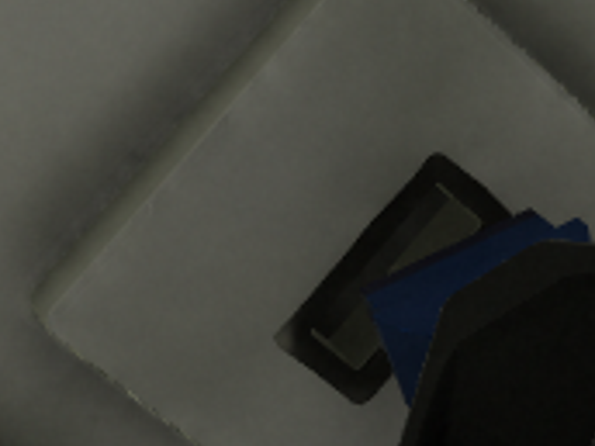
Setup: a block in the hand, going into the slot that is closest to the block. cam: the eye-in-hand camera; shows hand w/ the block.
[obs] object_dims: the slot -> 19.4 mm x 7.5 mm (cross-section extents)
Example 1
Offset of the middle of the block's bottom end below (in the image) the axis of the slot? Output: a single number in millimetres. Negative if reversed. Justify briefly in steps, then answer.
Leading end at (456, 276), slot at (399, 278)
Gap along the axis ≈ 9.4 mm
Pushed straight in, it lands at (423, 249)
Its miss has a component of 25.7 px up in the image
Scale that way ≈ 9.66 px/mm
Offset = 25.7 / 9.66 = 2.7 mm
Answer: -2.7
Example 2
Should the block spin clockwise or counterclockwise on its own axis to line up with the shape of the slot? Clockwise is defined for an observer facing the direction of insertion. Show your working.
Across its leading end, its midline runs from (369, 318) to (540, 236)
Matched to the slot, that would run from (392, 350) to (519, 203)
So it's rolled about 27° clockwise
Answer: counterclockwise
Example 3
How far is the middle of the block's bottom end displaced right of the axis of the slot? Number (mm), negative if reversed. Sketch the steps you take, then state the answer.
Leading end at (456, 276), slot at (399, 278)
Gap along the axis ≈ 9.4 mm
Pushed straight in, it lands at (423, 249)
Its miss has a component of 25.1 px right
Scale that way ≈ 9.64 px/mm
Offset = 25.1 / 9.64 = 2.6 mm
Answer: 2.6
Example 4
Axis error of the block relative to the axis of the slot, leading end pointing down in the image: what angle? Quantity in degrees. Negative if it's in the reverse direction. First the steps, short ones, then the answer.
Leading end at (456, 276)
10 mm back along its center line: (493, 311)
If it were straight, that would be at (494, 308)
The difference has a component of 2.6 px down in the image
At about 10.42 px/mm, that's 2.6 / 10.42 = 0.2 mm
Its tail end leans asin(0.2 / 10) = 1° that way, so its leading end points up in the image
Answer: -1
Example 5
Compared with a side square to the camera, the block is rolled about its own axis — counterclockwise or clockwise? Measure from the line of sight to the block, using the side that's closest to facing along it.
clockwise
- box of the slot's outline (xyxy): [307, 180, 488, 375]
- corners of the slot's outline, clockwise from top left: (437, 180), (488, 225), (360, 375), (307, 332)
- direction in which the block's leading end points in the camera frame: [-0.40, -0.19, 0.89]
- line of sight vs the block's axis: 28 degrees
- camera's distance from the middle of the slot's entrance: 22.6 cm
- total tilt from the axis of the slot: 1 degree
